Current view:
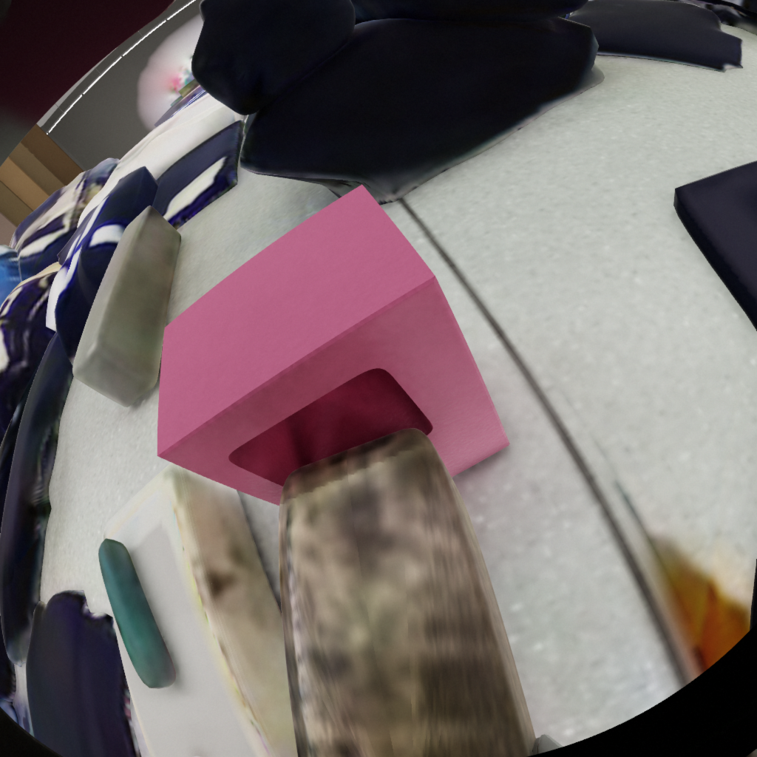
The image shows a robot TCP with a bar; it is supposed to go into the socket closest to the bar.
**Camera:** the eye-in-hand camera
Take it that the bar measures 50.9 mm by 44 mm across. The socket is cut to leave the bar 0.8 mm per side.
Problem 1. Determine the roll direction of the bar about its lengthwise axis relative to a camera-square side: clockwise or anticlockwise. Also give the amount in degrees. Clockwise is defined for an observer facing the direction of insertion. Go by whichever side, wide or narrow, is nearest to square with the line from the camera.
18° anticlockwise
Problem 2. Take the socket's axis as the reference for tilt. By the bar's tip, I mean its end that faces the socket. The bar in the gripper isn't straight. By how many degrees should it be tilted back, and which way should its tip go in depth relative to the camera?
6°, tip toward the camera
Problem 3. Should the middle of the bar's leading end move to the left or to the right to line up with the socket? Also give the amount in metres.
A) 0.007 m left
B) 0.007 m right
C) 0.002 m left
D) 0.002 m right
A
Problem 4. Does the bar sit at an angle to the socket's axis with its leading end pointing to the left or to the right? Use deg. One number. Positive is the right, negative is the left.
8
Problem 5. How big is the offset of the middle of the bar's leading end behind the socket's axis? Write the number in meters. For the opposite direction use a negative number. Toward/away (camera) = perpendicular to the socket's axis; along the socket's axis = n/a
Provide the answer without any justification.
0.017
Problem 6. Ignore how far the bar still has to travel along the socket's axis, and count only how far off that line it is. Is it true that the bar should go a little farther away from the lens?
No
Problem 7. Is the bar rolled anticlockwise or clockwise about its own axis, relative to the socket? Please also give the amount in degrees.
5° clockwise
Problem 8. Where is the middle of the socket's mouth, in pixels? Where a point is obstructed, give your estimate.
(337, 444)
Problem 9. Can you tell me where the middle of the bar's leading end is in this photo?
(371, 471)
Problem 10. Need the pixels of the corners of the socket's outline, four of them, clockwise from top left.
(220, 458), (380, 361), (437, 430), (310, 497)
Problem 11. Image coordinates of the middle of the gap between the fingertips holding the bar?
(437, 755)
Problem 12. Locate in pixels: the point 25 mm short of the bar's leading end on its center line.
(384, 540)
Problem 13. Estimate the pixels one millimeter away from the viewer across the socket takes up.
1.7
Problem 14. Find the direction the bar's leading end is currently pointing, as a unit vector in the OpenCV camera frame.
[-0.16, -0.69, 0.70]
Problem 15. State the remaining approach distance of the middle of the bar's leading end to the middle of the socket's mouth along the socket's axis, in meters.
0.004 m
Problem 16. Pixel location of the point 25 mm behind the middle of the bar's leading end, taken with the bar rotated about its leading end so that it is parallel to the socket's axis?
(396, 539)
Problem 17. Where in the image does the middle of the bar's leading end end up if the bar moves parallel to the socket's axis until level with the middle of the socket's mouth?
(367, 461)
